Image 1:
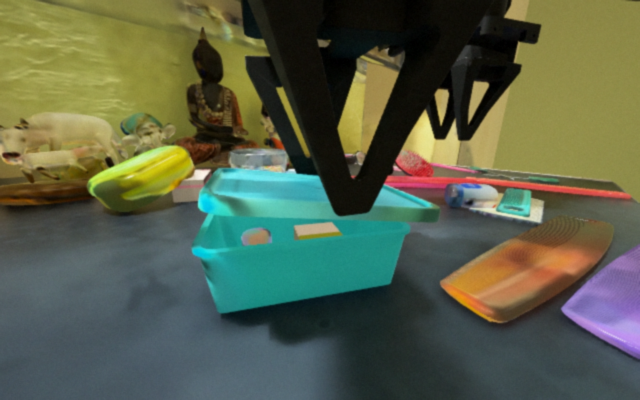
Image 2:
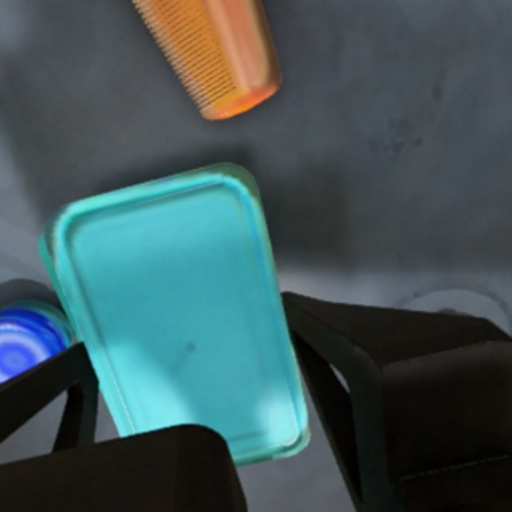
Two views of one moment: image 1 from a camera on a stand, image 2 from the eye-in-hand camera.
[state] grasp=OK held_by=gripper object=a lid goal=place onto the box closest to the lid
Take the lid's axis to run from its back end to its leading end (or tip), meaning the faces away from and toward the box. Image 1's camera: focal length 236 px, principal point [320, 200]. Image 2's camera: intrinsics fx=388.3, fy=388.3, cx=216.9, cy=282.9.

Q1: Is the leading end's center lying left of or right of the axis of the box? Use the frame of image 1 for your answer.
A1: right
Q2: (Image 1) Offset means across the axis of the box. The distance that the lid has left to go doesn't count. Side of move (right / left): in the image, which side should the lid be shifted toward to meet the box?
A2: Left
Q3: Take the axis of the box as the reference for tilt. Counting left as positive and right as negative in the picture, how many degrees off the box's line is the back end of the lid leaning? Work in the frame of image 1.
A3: -7°
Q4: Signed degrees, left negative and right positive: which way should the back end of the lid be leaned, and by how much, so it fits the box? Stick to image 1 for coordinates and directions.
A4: -7°
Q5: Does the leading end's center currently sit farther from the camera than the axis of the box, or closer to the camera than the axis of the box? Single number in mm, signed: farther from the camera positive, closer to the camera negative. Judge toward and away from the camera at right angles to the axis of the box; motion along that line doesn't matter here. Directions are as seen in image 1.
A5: -8.9
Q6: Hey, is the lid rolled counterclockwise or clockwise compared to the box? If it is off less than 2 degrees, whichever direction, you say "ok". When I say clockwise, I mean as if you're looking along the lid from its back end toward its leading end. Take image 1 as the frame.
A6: ok
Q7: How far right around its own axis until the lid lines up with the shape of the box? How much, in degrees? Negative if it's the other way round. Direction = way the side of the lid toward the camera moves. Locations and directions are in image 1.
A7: -1
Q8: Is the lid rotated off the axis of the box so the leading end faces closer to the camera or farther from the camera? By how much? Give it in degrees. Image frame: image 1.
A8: closer, 2 degrees
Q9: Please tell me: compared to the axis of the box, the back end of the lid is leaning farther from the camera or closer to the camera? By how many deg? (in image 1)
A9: farther, 2 degrees
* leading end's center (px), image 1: [319, 197]
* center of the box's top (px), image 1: [302, 216]
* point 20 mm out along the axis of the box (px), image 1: [302, 182]
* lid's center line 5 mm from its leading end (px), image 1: [320, 188]
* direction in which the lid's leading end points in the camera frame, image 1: [-0.14, 0.96, 0.24]
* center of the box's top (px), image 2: [168, 339]
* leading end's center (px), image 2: [189, 337]
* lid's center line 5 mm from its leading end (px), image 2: [188, 343]
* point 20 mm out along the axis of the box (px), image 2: [164, 370]
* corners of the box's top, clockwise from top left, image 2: [27, 229], [222, 182], [275, 422], [128, 453]
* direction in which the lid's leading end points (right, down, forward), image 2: [-0.02, -0.29, 0.96]
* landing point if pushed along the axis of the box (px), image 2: [190, 318]
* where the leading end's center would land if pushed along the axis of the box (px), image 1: [318, 221]
